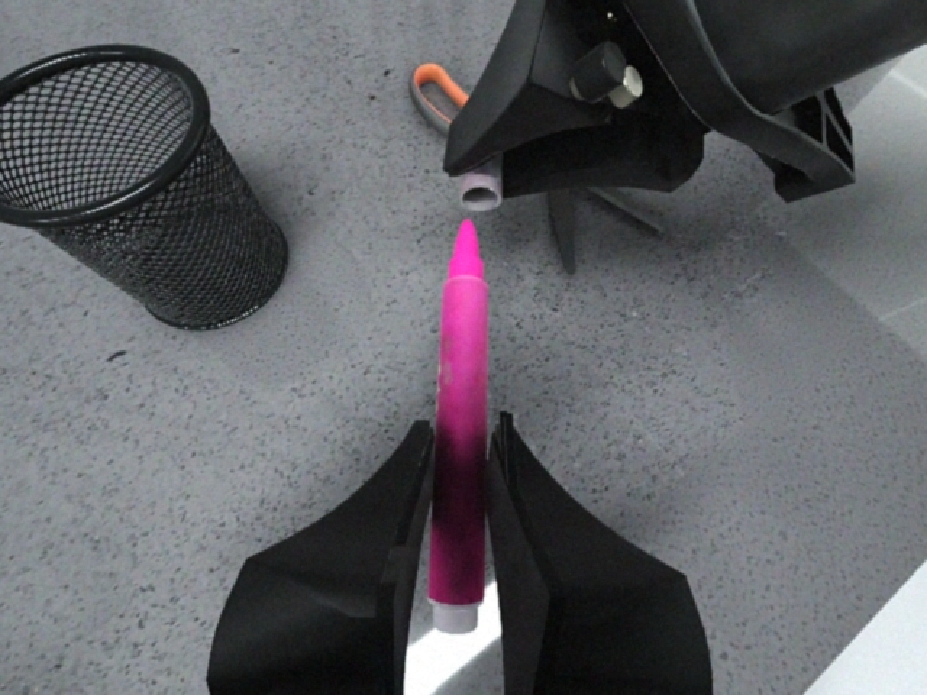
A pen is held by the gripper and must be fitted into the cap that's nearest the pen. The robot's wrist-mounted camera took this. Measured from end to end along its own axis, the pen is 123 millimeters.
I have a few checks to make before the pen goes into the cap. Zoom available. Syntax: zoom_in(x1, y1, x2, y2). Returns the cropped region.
zoom_in(390, 170, 540, 320)
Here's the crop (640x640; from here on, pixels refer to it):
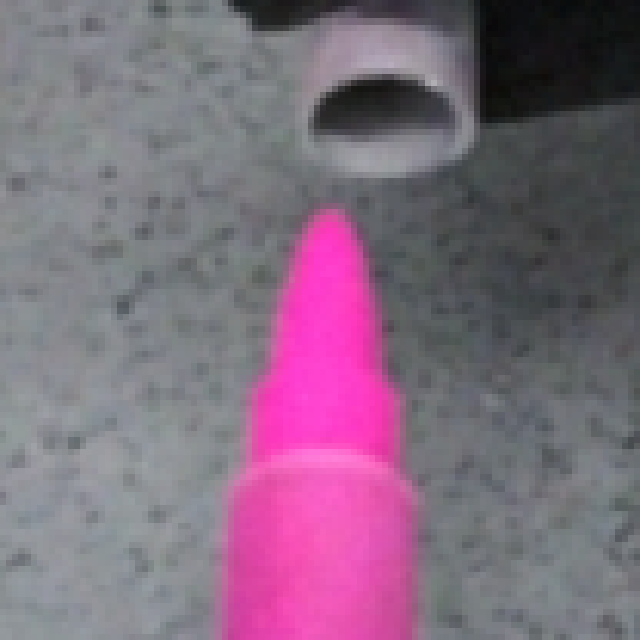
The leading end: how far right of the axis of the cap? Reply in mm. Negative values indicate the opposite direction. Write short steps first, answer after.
Leading end at (331, 215), cap at (383, 126)
Gap along the axis ≈ 9.5 mm
Pushed straight in, it lands at (333, 118)
Its miss has a component of 50.0 px left
Scale that way ≈ 11.98 px/mm
Offset = 50.0 / 11.98 = 4.2 mm
So: -4.2
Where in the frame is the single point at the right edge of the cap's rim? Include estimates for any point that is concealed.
(459, 127)
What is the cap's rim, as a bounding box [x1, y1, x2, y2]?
[309, 75, 458, 173]
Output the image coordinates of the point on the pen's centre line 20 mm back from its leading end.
(324, 435)
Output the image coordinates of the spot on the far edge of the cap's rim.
(381, 173)
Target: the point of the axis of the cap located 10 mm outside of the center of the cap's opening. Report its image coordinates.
(382, 227)
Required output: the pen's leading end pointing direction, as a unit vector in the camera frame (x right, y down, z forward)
[0.03, -0.95, 0.31]
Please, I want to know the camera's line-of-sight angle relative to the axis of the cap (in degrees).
52
